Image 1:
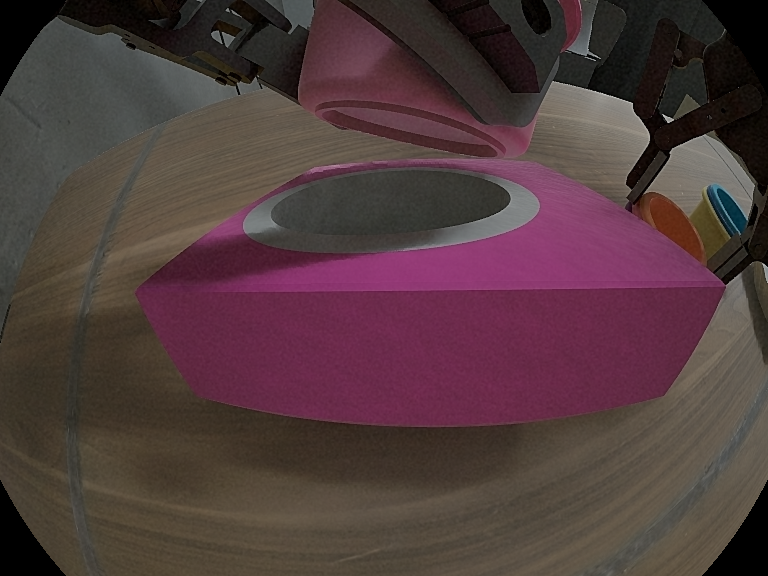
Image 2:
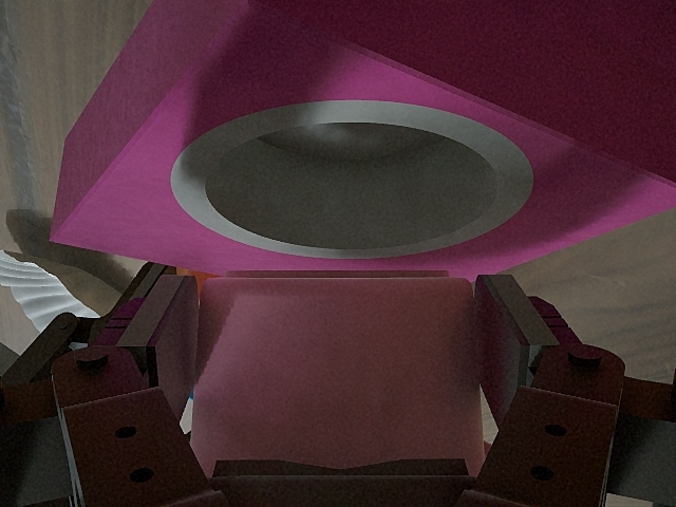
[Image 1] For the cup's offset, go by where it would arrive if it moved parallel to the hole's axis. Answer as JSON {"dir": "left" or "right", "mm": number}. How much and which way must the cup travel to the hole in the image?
{"dir": "left", "mm": 6.3}

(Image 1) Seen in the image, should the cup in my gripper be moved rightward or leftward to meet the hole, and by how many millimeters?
Leftward, 6.3 mm

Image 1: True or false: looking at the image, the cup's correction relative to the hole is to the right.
False

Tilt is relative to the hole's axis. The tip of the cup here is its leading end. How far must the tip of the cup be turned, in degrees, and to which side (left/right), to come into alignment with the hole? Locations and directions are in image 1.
16.4 degrees, right

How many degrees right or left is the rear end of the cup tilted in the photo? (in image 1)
16.4° right.

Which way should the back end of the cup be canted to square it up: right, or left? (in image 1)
It should be canted left.

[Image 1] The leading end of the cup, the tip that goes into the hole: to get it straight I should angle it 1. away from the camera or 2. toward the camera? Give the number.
1
